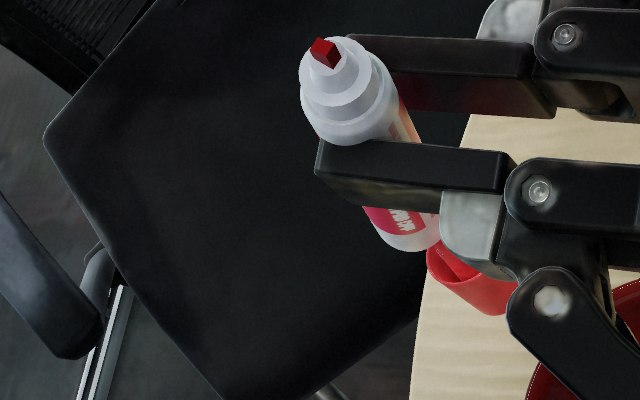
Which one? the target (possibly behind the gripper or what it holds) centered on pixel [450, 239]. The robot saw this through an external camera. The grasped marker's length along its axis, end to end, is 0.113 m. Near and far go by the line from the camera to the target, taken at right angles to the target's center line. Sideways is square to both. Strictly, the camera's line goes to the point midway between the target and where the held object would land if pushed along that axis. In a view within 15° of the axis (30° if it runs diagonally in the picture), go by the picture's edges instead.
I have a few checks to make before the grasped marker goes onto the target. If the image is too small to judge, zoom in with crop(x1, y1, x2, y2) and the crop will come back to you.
crop(360, 130, 510, 280)
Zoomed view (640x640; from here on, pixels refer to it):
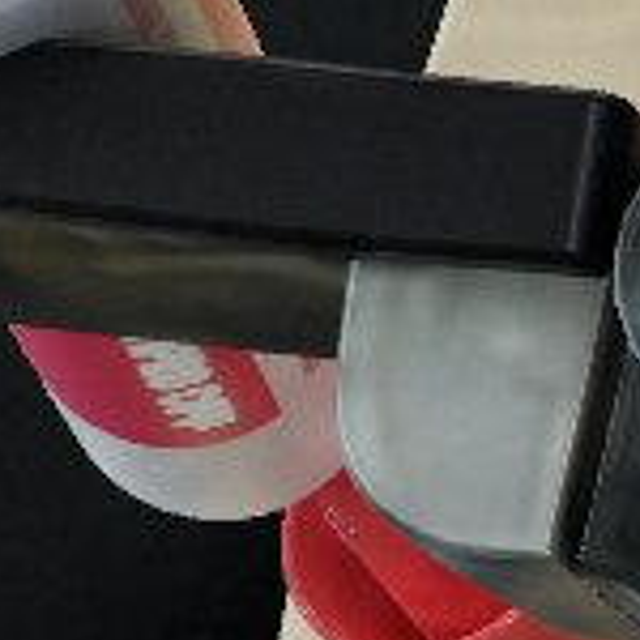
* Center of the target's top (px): [387, 468]
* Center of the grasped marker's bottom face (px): [226, 365]
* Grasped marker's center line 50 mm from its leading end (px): [85, 106]
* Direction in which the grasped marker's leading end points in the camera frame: [0.20, 0.26, 0.95]
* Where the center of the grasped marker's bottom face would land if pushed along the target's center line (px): [278, 414]

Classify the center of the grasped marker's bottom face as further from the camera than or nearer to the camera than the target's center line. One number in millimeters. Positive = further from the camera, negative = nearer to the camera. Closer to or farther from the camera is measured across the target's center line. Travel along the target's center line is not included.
8.3

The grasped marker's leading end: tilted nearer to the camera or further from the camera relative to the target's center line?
Further
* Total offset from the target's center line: 8.6 mm
